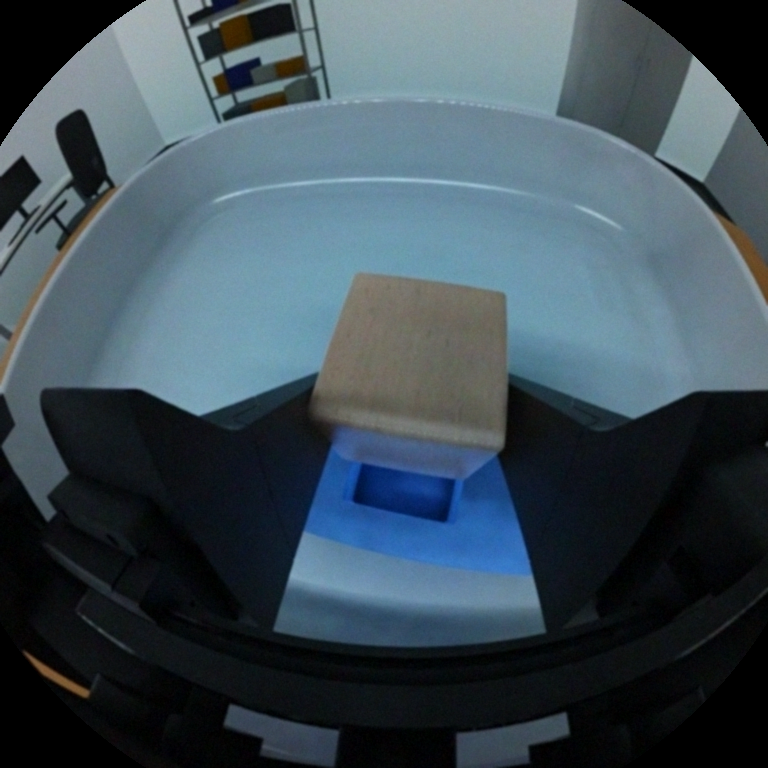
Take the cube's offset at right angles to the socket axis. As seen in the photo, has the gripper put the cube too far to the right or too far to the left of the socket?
It has put it too far to the right.
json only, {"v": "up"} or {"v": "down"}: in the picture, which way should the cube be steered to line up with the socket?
{"v": "down"}
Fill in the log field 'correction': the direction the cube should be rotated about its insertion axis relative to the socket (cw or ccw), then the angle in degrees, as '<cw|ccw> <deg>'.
cw 2
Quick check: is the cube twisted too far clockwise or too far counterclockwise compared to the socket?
counterclockwise
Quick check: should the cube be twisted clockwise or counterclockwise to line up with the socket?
clockwise
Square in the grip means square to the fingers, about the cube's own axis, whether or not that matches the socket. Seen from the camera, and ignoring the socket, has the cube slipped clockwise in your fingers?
Yes
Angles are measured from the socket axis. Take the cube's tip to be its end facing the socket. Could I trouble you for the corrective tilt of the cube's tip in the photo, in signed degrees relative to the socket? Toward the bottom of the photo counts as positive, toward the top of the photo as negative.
-3°
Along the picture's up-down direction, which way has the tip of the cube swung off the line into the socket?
Downward
